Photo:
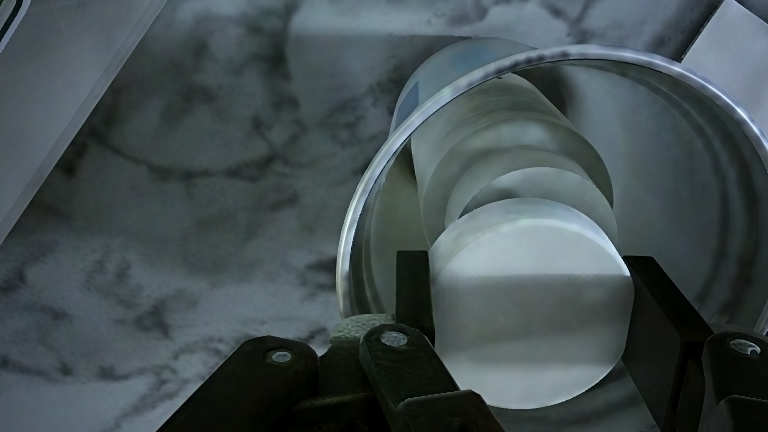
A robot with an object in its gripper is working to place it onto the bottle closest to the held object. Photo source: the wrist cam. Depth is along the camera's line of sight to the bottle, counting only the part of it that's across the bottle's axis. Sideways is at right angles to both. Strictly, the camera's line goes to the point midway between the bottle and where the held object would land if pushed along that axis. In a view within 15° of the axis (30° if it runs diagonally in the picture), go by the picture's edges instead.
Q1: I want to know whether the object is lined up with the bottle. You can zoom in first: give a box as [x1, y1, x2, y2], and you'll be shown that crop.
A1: [280, 32, 680, 432]
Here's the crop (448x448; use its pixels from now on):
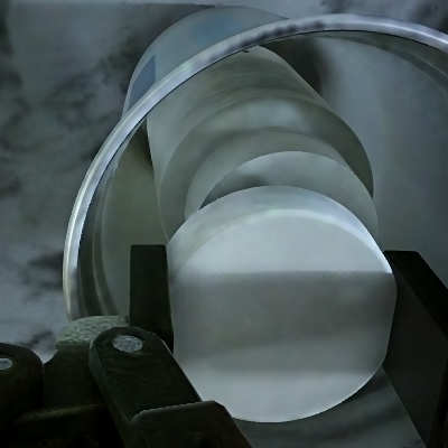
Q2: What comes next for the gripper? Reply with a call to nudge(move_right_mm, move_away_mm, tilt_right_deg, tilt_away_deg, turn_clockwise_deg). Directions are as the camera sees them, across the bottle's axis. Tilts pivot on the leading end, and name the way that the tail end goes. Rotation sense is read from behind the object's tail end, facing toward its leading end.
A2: nudge(7.7, -2.7, 0, 0, 0)
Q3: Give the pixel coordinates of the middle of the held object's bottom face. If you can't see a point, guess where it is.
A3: x=266, y=291
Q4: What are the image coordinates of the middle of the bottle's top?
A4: x=284, y=240
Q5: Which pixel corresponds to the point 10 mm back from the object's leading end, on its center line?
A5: x=275, y=315
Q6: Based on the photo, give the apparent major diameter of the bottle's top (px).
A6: 189 px
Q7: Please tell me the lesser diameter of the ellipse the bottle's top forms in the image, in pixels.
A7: 166 px
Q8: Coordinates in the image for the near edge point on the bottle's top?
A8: x=250, y=159
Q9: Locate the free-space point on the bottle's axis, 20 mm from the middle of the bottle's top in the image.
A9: x=305, y=282
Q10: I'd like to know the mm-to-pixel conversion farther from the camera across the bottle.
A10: 4.1
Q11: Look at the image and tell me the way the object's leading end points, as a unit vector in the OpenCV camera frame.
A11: [0.00, -0.37, 0.93]
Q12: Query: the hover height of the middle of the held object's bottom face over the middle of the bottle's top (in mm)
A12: 13 mm
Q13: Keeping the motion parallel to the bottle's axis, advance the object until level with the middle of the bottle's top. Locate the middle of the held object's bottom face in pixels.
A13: x=256, y=263
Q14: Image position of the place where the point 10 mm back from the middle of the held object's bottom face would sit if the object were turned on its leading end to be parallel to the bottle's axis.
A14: x=276, y=315
